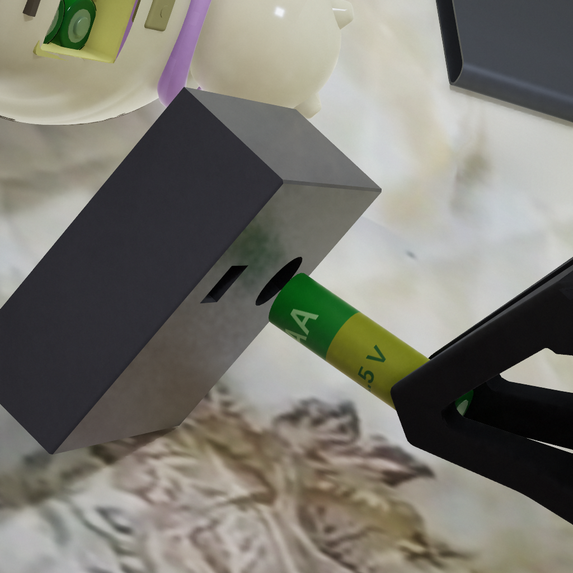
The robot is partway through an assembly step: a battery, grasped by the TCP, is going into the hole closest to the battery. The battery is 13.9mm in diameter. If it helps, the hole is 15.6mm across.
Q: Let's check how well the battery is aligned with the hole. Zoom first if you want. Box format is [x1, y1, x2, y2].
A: [180, 210, 440, 470]
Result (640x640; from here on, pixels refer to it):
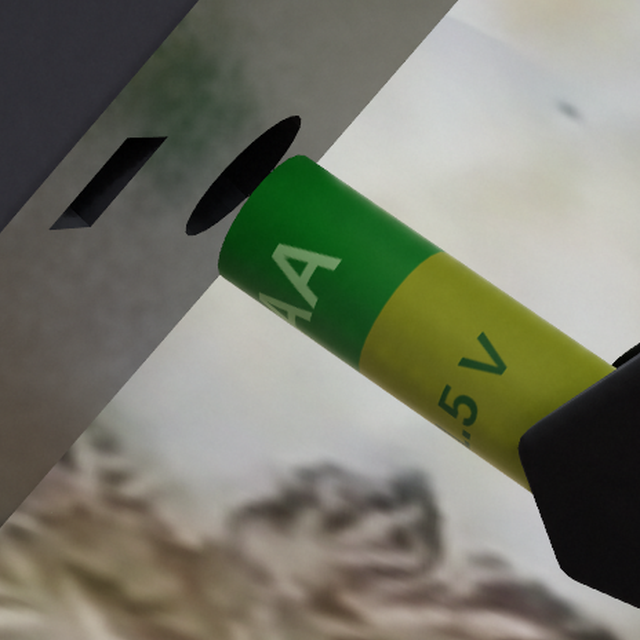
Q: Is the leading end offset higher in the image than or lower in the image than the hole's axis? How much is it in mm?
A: 1.7 mm lower
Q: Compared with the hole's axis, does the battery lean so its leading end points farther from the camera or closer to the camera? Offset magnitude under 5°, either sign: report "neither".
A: Farther
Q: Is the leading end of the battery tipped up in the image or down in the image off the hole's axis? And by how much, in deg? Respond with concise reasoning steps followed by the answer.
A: Leading end at (252, 208)
30 mm back along its center line: (504, 382)
If it were straight, that would be at (479, 425)
The difference has a component of 47.6 px up in the image
At about 10.72 px/mm, that's 47.6 / 10.72 = 4.4 mm
Its rear end leans asin(4.4 / 30) = 8° that way, so its leading end points down in the image
Final answer: 8° down
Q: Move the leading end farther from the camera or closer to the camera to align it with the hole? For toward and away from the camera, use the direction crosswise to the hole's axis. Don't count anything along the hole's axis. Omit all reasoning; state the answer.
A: Farther
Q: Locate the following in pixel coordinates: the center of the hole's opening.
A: (243, 175)
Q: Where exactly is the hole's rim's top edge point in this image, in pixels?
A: (300, 116)
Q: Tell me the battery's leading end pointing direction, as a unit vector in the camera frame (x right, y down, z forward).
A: [-0.78, -0.54, 0.32]
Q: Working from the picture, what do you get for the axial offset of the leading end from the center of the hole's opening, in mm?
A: 4.0
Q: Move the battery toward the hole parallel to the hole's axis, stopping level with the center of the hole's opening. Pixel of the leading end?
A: (223, 180)
